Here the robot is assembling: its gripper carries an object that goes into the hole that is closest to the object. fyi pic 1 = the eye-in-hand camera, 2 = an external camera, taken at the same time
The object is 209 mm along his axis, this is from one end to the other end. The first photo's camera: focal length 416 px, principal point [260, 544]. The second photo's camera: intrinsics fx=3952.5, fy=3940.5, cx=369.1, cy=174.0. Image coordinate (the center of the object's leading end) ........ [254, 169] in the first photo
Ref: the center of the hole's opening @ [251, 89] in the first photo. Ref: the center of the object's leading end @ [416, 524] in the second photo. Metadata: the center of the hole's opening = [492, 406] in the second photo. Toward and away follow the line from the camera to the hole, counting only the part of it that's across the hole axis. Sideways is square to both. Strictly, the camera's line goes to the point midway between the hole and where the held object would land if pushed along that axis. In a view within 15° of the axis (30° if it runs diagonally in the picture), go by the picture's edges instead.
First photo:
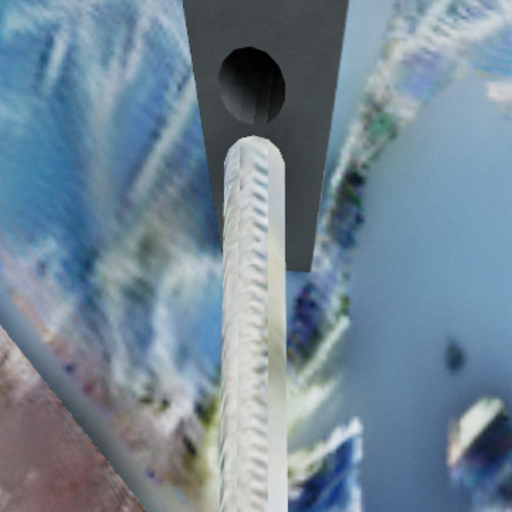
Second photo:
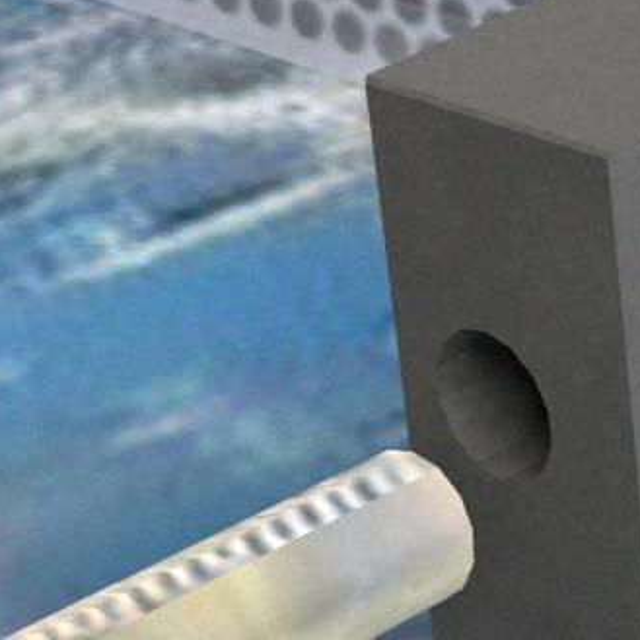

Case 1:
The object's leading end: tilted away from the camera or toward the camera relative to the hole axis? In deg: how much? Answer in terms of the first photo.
away, 7 degrees

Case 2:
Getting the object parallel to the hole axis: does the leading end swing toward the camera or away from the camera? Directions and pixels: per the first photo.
toward

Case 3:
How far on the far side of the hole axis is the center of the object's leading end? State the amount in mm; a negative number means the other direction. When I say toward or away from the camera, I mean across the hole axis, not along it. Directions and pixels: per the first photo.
8

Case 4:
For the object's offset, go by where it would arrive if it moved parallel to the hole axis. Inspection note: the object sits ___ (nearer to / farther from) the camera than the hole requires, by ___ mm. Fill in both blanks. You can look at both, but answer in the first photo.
Farther from, 8 mm

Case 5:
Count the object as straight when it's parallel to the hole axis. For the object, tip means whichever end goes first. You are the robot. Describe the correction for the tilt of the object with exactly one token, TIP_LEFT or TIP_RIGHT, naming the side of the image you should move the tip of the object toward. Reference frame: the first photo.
TIP_RIGHT

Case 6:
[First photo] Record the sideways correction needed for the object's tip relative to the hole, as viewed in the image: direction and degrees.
Right, 6°
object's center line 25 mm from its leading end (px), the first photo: [254, 243]
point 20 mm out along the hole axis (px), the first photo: [243, 157]
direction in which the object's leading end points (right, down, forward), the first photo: [0.00, -0.99, 0.14]
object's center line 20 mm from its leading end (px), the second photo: [298, 585]
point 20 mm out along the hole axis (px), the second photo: [365, 473]
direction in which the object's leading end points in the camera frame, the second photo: [0.66, -0.27, 0.70]
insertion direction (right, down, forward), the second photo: [0.74, -0.34, 0.58]
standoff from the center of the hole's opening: 15 mm
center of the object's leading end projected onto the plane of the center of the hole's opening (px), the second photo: [513, 472]
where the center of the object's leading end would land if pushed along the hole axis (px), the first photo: [260, 120]
